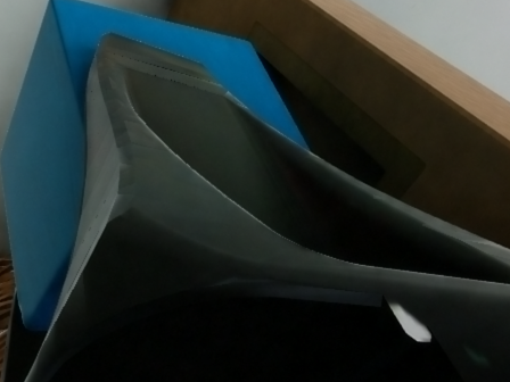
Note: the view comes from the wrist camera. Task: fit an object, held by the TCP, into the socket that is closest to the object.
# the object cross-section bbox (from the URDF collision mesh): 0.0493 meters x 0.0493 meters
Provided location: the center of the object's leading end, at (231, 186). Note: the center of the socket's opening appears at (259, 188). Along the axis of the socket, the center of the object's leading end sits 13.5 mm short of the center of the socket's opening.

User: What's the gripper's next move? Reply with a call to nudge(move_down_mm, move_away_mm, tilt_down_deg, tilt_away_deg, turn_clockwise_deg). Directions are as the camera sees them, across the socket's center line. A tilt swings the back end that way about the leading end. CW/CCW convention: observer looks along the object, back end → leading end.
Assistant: nudge(0.2, 4.8, 1, -1, -13)
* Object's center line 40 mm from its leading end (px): (78, 174)
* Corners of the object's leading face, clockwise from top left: (250, 40), (344, 209), (212, 321), (161, 171)
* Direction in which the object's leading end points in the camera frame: [0.88, 0.04, 0.47]
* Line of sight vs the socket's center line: 48°
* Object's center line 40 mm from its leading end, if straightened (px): (79, 177)
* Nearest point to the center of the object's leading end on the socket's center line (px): (219, 186)
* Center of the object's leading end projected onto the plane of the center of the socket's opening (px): (272, 188)
